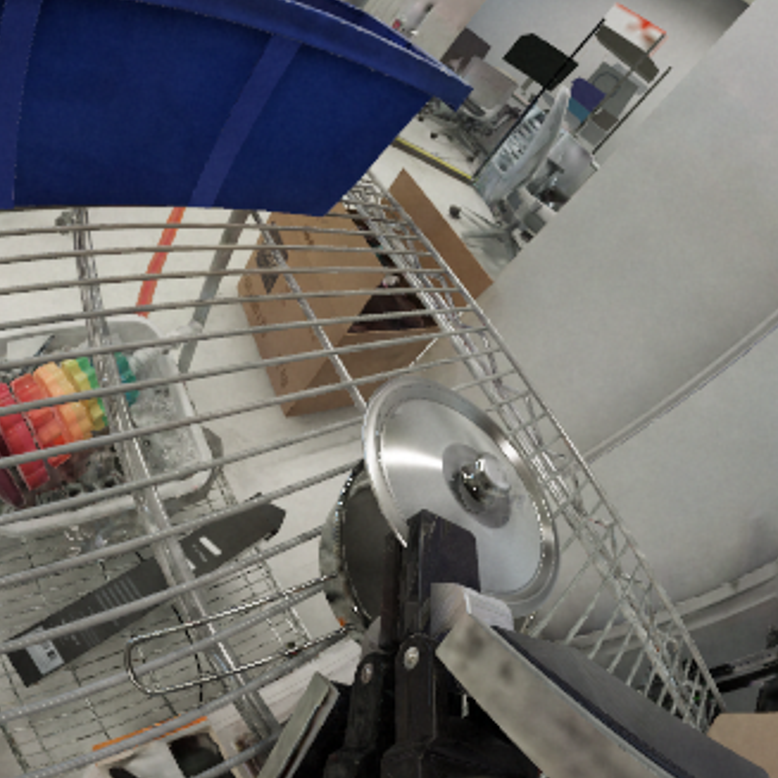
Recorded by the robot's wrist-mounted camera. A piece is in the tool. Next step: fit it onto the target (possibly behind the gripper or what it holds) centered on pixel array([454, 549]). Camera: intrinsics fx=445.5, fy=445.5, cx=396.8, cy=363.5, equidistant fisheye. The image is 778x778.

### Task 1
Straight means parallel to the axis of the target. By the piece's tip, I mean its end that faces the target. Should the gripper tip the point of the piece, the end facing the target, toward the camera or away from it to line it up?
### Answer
Away from it
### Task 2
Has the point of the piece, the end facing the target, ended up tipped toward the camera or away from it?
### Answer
Toward the camera
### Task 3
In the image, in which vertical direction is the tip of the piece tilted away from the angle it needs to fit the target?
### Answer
Down
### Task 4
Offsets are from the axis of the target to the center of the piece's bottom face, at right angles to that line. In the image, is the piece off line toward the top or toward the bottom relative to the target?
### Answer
Toward the top
